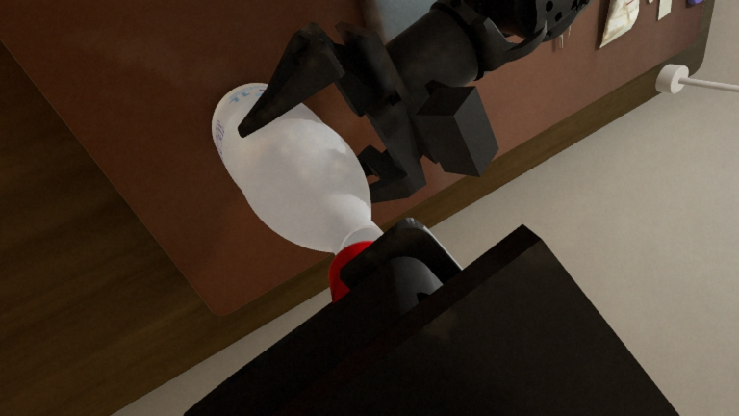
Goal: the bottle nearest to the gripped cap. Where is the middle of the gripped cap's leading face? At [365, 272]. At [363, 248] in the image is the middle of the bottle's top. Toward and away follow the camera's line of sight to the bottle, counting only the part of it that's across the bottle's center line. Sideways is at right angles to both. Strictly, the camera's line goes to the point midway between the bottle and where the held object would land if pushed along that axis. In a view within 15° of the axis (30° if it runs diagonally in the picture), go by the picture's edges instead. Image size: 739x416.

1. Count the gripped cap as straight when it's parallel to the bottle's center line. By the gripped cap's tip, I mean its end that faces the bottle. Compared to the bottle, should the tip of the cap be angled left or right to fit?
Left.
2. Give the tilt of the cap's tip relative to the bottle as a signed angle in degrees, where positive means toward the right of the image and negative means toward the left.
+13.5°
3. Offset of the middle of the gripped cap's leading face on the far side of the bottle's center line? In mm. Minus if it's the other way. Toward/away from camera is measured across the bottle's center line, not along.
-7.7
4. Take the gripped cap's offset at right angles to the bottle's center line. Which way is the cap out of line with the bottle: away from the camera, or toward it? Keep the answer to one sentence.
It is out of line toward the camera.
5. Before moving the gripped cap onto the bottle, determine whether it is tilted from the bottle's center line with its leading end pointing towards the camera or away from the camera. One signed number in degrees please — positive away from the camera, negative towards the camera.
9.6
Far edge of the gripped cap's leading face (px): [383, 295]
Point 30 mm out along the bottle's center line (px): [394, 284]
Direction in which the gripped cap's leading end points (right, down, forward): [-0.17, -0.44, 0.88]
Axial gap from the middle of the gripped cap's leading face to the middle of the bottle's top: 21.0 mm
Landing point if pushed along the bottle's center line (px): [345, 247]
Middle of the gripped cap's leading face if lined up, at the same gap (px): [384, 272]
